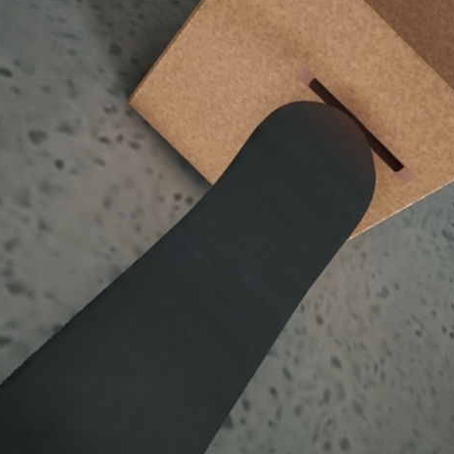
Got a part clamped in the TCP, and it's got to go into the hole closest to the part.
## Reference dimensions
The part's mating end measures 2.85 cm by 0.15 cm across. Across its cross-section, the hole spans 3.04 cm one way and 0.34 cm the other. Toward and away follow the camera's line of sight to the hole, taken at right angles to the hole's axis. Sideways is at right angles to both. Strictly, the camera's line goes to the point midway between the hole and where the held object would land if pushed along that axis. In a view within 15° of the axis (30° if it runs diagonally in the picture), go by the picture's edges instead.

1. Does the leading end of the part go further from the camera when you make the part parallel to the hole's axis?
yes
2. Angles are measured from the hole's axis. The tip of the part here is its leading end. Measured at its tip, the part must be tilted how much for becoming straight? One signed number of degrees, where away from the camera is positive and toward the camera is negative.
+3°
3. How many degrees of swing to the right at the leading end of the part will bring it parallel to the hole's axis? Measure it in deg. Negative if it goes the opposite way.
-2
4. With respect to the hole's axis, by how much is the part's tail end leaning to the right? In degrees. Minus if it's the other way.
-2
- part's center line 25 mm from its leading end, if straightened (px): (303, 188)
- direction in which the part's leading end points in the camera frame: [0.54, -0.56, 0.63]
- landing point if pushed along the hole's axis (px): (366, 100)
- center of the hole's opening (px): (355, 125)
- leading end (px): (351, 121)
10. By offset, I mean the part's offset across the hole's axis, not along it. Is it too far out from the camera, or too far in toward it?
Too far in toward the camera, 7.9 mm.
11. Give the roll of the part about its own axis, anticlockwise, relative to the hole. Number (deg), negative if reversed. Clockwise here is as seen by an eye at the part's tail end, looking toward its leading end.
0
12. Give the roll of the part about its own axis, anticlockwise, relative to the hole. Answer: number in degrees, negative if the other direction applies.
0
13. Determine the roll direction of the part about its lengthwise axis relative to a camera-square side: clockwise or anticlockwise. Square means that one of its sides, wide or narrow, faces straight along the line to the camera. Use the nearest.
clockwise
